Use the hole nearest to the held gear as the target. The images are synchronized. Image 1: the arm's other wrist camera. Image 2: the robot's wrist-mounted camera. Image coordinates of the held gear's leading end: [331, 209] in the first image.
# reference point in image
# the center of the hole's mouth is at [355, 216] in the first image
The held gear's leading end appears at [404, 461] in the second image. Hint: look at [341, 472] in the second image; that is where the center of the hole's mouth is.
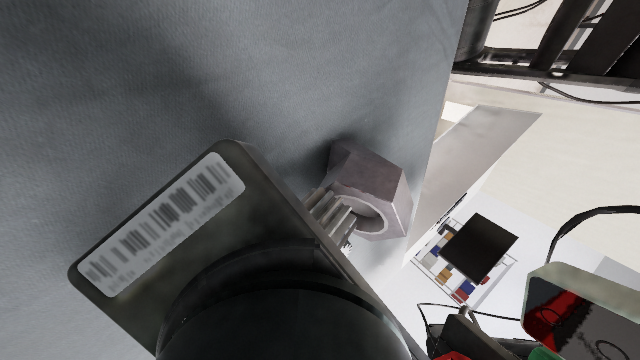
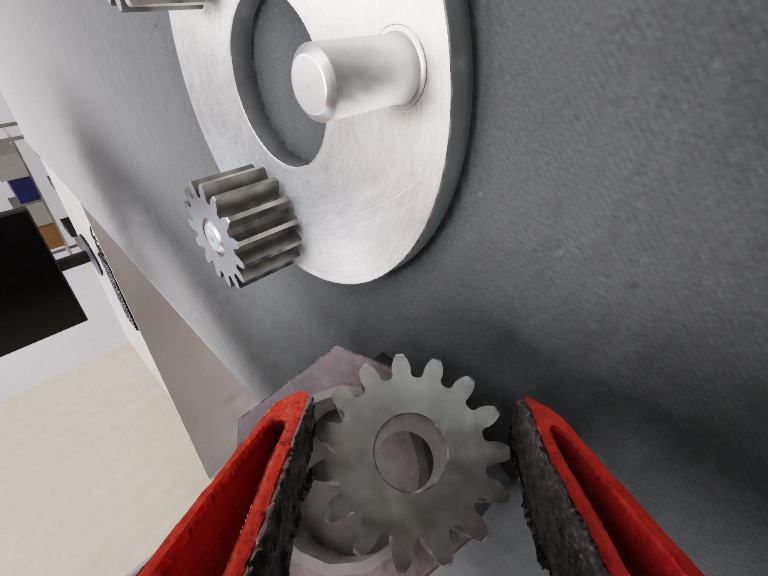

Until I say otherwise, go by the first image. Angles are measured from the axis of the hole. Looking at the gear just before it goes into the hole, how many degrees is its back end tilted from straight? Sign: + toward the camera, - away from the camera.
+5°

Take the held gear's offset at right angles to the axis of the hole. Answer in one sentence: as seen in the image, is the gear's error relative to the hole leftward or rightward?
Its error is leftward.

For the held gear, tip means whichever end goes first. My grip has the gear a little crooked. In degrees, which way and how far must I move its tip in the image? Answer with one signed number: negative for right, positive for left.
11°

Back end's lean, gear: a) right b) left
b

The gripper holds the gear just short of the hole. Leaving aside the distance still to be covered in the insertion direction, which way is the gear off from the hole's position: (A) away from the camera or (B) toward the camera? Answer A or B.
B
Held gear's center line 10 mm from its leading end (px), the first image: [323, 219]
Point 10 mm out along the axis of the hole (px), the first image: [350, 227]
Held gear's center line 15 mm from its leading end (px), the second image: [407, 456]
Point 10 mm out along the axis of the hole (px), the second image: [331, 470]
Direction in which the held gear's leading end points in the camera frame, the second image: [-0.01, 0.45, 0.89]
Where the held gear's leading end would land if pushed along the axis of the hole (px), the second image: [408, 463]
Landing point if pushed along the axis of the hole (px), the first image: [336, 201]

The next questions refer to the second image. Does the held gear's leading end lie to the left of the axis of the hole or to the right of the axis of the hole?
Right

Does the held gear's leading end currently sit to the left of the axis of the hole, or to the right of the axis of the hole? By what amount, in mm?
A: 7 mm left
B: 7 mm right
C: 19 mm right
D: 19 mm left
C
